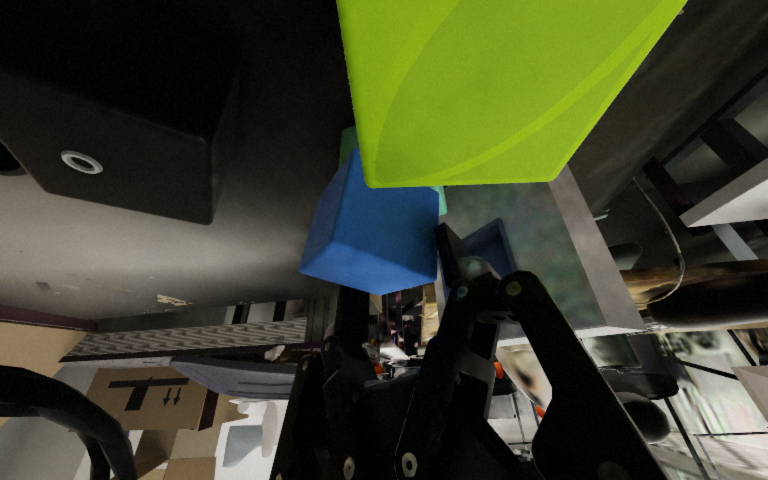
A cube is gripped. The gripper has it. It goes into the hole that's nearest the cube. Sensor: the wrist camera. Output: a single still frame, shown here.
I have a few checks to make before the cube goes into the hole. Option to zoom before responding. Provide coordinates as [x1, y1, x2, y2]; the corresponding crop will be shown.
[220, 90, 600, 470]
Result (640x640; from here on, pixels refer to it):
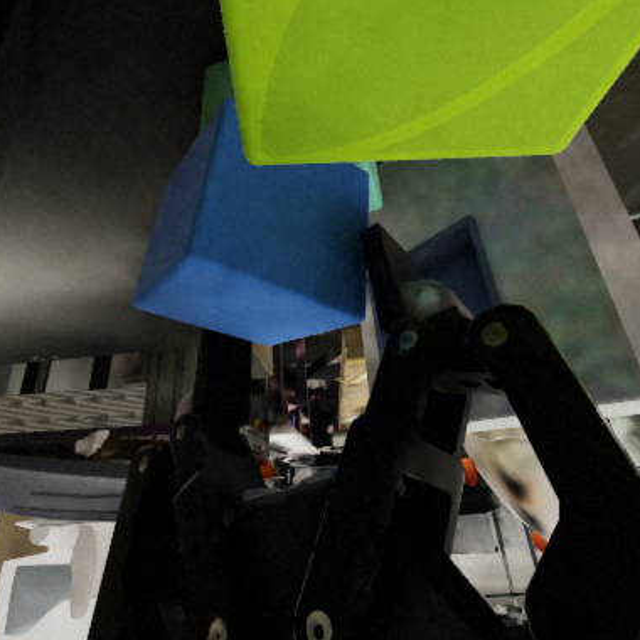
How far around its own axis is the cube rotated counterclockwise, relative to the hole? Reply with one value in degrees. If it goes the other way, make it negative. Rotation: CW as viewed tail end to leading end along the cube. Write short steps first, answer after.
Across its leading end, its midline runs from (310, 337) to (324, 204)
Matched to the hole, that would run from (315, 335) to (319, 207)
So it's rolled about 6° clockwise
Answer: -6
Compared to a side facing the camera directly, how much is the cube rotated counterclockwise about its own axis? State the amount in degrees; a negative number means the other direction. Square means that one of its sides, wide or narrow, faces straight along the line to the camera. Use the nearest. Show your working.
Across its leading end, its midline runs from (310, 337) to (324, 204)
Square to the camera, that would run from (291, 333) to (344, 197)
So it's rolled about 28° counterclockwise
Answer: +28
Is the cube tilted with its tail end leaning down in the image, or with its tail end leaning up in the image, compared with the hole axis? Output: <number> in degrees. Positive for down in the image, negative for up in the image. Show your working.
Leading end at (317, 265)
50 mm back along its center line: (195, 217)
If it were straight, that would be at (188, 237)
The difference has a component of 20.7 px up in the image
At about 3.03 px/mm, that's 20.7 / 3.03 = 6.8 mm
Its tail end leans asin(6.8 / 50) = 8° that way, so its leading end points down in the image
Answer: -8
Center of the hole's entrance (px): (427, 314)
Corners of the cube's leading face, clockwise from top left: (285, 229), (375, 170), (367, 323), (268, 347)
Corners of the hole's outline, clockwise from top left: (372, 279), (470, 222), (510, 369), (388, 397)
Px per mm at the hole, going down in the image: 2.3
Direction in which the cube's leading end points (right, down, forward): [0.85, 0.33, 0.41]
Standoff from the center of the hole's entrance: 59.8 mm
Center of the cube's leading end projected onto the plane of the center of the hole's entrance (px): (433, 291)
